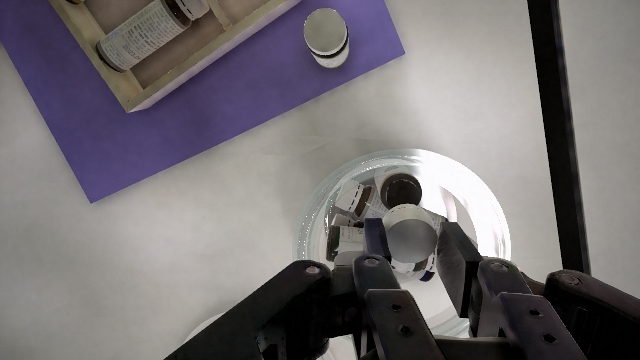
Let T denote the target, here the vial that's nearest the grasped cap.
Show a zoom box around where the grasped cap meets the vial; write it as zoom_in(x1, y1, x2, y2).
zoom_in(340, 140, 460, 260)
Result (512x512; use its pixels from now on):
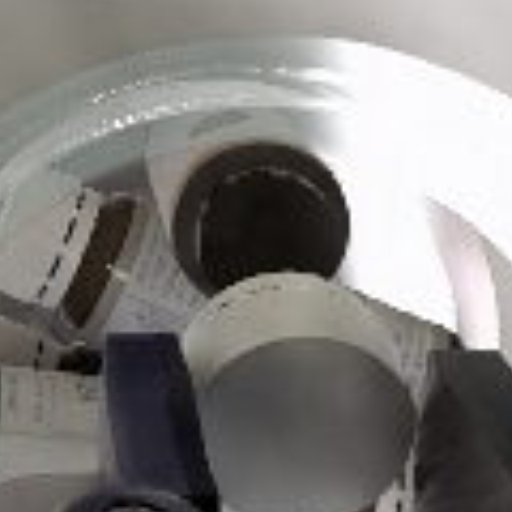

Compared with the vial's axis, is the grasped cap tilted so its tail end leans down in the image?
Yes

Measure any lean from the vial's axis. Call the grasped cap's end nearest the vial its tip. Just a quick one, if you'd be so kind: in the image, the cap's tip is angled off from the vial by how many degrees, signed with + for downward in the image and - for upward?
-12.4°

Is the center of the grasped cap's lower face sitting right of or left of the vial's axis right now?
Left

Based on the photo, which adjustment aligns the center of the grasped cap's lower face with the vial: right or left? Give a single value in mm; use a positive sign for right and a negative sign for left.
5
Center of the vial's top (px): [269, 245]
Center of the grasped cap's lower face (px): [281, 363]
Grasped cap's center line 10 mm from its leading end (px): [295, 415]
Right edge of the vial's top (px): [342, 246]
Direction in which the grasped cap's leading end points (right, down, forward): [0.06, -0.40, 0.92]
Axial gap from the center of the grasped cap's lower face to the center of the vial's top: 50 mm
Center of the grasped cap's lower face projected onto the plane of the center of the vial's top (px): [227, 246]
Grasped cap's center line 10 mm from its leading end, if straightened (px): [295, 394]
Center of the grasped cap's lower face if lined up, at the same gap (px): [335, 361]
